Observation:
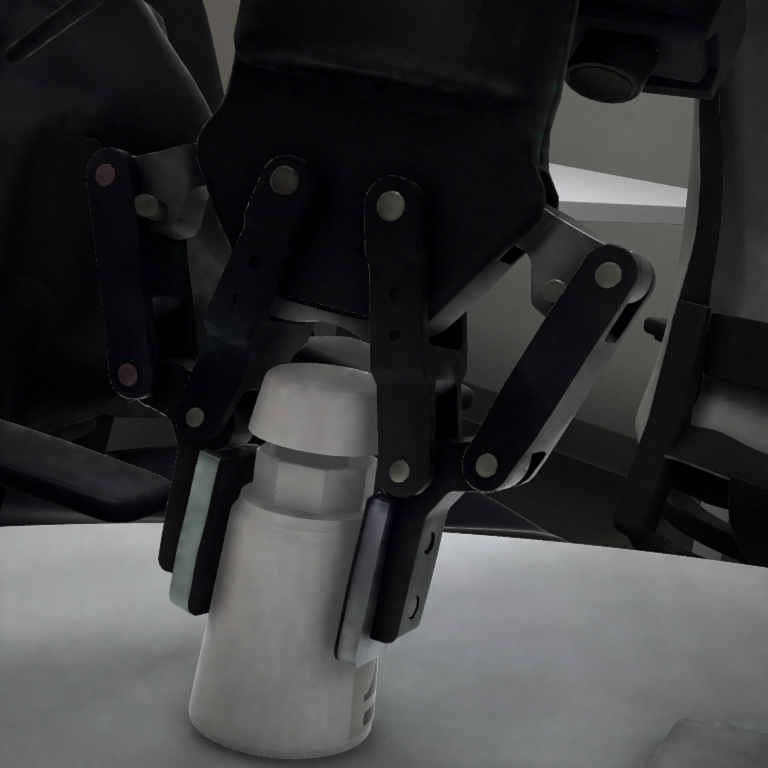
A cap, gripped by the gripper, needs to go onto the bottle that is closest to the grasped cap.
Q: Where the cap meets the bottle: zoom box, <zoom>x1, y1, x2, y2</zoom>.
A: <zoom>190, 310, 430, 550</zoom>
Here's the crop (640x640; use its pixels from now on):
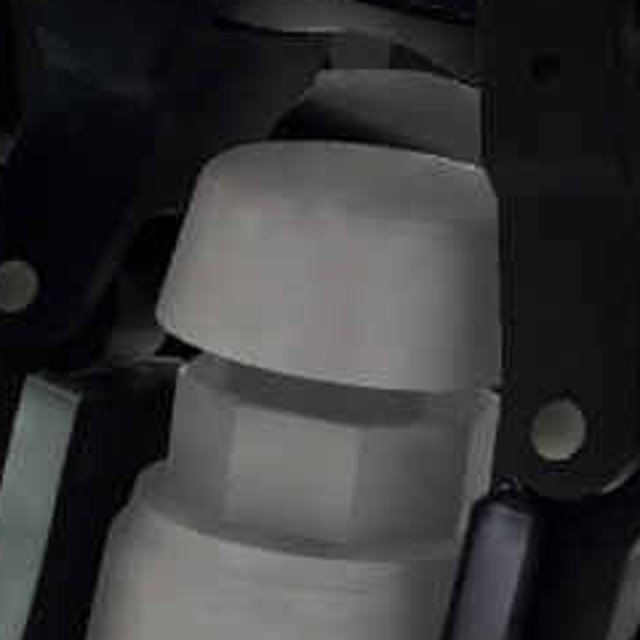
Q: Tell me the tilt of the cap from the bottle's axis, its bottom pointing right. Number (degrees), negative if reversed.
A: -2
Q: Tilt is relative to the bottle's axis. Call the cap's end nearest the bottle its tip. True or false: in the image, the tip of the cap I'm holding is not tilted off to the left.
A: False
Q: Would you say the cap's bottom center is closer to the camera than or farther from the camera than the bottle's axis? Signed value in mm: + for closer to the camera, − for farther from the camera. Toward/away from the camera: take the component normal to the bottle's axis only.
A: 2.4
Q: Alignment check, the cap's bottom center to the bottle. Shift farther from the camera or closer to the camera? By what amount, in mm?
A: Farther, 2.4 mm
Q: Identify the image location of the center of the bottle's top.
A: (341, 383)
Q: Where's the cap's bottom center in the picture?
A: (348, 336)
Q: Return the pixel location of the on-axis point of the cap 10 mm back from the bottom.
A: (366, 223)
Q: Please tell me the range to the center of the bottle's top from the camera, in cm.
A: 34.3 cm
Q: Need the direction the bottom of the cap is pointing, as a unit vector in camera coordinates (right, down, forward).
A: [-0.16, 0.97, 0.20]
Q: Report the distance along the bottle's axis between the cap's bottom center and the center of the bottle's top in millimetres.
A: 4.9 mm
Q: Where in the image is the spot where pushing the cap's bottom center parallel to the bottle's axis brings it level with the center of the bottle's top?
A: (342, 390)
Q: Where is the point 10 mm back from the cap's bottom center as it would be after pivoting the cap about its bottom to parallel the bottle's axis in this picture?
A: (363, 223)
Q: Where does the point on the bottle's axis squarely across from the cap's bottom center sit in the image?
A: (348, 329)
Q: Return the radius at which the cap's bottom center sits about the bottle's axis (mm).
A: 2.4 mm
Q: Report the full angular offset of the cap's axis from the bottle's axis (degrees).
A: 2°
